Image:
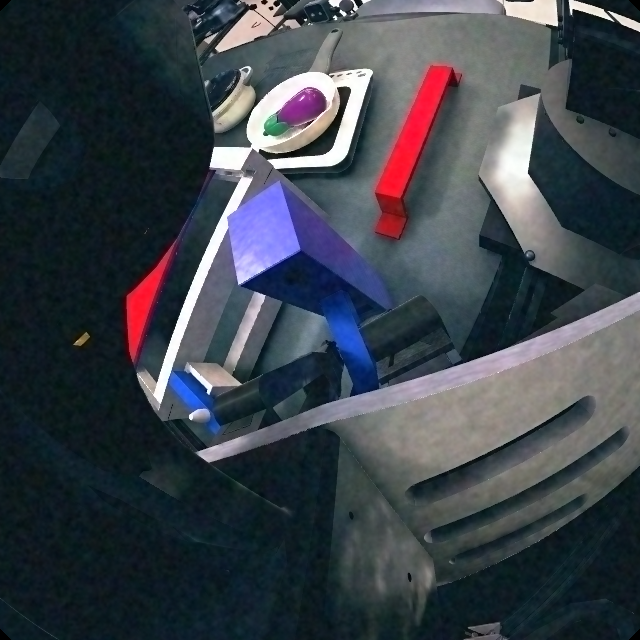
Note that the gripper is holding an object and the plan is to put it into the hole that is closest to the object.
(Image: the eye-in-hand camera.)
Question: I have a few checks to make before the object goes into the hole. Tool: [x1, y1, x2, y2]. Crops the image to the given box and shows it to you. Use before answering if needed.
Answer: [270, 250, 420, 400]
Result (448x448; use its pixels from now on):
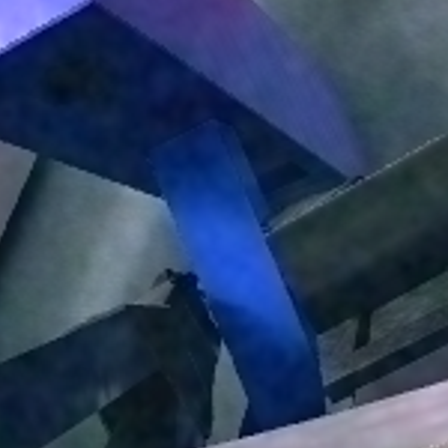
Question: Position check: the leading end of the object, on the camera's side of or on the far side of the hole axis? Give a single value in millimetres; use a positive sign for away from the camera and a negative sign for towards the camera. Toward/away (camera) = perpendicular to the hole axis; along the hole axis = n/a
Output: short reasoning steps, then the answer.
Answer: Leading end at (189, 138), hole at (192, 142)
Gap along the axis ≈ 3.0 mm
Pushed straight in, it lands at (185, 123)
Its miss has a component of 20.3 px towards the camera
Scale that way ≈ 1.95 px/mm
Offset = 20.3 / 1.95 = 10.4 mm
Answer: -10.4
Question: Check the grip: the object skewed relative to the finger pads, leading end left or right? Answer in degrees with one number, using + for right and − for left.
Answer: 3
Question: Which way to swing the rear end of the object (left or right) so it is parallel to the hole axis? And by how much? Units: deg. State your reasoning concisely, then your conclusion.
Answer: Leading end at (189, 138)
50 mm back along its center line: (297, 395)
If it were straight, that would be at (274, 404)
The difference has a component of 25.2 px right
At about 5.82 px/mm, that's 25.2 / 5.82 = 4.3 mm
Its rear end leans asin(4.3 / 50) = 5° that way, so its leading end points left
Answer: 5° left
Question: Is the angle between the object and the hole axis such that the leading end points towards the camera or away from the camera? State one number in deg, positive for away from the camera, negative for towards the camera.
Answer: -9
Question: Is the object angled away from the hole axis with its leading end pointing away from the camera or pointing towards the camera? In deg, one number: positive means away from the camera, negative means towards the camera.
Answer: -9
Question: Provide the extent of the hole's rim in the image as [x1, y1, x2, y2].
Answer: [135, 114, 246, 168]
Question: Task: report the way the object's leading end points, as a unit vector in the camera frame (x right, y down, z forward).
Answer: [-0.38, -0.91, 0.16]
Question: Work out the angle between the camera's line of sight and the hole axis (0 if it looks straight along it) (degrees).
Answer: 69
